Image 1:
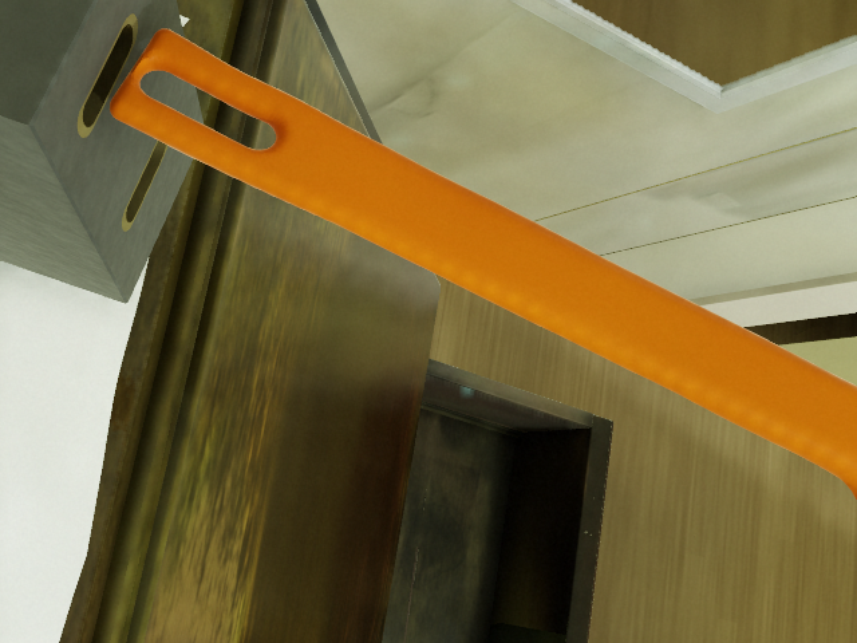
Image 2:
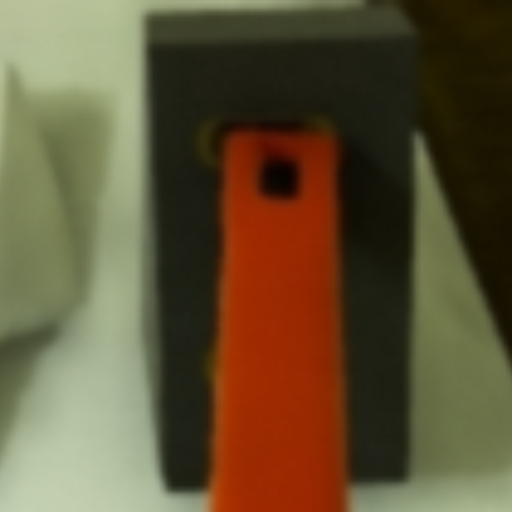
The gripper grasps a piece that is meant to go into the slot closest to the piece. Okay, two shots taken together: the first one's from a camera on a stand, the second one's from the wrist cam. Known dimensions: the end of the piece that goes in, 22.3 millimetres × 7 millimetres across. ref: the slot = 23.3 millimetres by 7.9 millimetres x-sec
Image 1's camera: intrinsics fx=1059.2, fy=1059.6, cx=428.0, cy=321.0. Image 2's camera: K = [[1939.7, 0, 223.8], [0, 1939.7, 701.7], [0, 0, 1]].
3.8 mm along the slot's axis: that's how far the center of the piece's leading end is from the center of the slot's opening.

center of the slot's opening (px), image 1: (108, 75)
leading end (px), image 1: (131, 69)
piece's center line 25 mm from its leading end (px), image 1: (246, 128)
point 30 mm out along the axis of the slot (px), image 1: (251, 124)
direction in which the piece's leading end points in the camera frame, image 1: [-0.89, -0.45, -0.12]
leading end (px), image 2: (282, 144)
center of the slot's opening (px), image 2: (267, 142)
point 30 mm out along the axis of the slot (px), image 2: (278, 180)
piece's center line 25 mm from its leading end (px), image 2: (281, 198)
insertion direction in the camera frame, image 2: [-0.05, -0.49, 0.87]
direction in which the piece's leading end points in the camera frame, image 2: [0.03, -0.63, 0.77]
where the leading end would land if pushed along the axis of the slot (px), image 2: (281, 139)
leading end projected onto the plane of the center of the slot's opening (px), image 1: (113, 62)
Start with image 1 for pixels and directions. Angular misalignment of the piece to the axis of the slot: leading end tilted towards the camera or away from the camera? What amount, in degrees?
6.9° towards
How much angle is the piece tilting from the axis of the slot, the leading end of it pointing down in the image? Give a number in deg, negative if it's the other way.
-8.7
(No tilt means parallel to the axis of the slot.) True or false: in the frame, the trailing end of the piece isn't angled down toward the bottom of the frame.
False
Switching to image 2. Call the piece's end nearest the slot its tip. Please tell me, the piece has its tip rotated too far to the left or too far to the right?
Too far to the right.
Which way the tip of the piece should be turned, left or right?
It should be turned to the left.
